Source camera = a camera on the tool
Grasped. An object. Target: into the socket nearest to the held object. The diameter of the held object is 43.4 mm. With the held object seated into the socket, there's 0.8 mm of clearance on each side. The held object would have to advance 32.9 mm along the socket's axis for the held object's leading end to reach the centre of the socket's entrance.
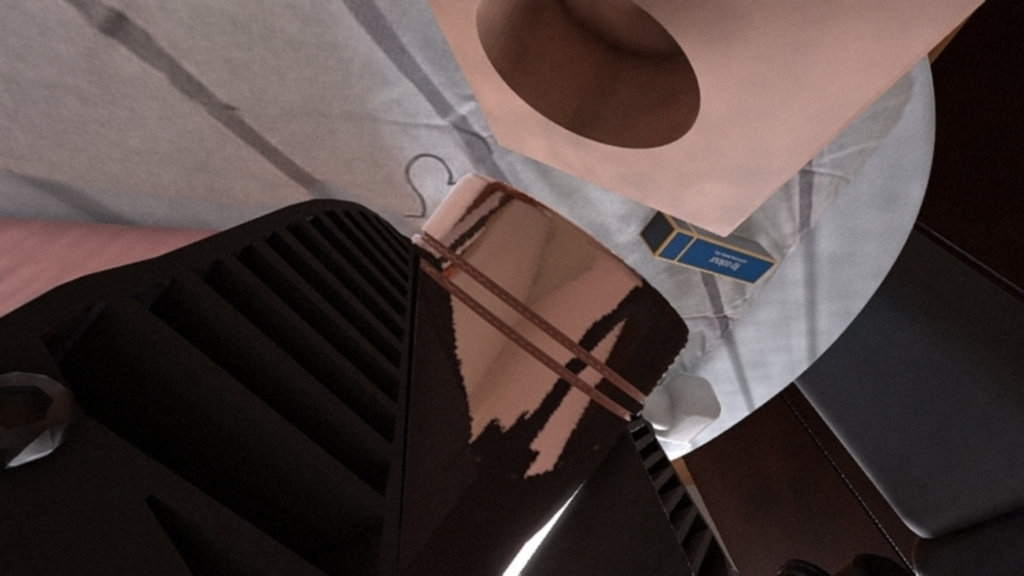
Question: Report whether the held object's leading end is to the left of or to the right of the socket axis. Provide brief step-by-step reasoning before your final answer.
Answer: Leading end at (571, 257), socket at (581, 78)
Gap along the axis ≈ 32.9 mm
Pushed straight in, it lands at (663, 80)
Its miss has a component of 73.1 px right
Scale that way ≈ 5.66 px/mm
Offset = 73.1 / 5.66 = 12.9 mm
Final answer: Right
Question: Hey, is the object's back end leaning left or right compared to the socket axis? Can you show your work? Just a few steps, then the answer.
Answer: Leading end at (571, 257)
30 mm back along its center line: (459, 408)
If it were straight, that would be at (485, 425)
The difference has a component of 30.4 px left
At about 6.29 px/mm, that's 30.4 / 6.29 = 4.8 mm
Its back end leans asin(4.8 / 30) = 9° that way, so its leading end points right
Final answer: Left
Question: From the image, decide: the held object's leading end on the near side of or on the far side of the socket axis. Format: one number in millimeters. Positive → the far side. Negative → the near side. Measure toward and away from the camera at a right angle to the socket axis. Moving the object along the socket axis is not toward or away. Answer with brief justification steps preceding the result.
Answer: Leading end at (571, 257), socket at (581, 78)
Gap along the axis ≈ 32.9 mm
Pushed straight in, it lands at (663, 80)
Its miss has a component of 36.4 px to the near side
Scale that way ≈ 3.42 px/mm
Offset = 36.4 / 3.42 = 10.6 mm
Final answer: -10.6
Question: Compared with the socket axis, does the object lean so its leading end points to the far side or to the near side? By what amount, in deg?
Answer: 1° to the near side
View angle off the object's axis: 80°
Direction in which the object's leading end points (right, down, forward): [0.60, -0.80, 0.03]
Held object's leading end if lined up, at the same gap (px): (501, 231)
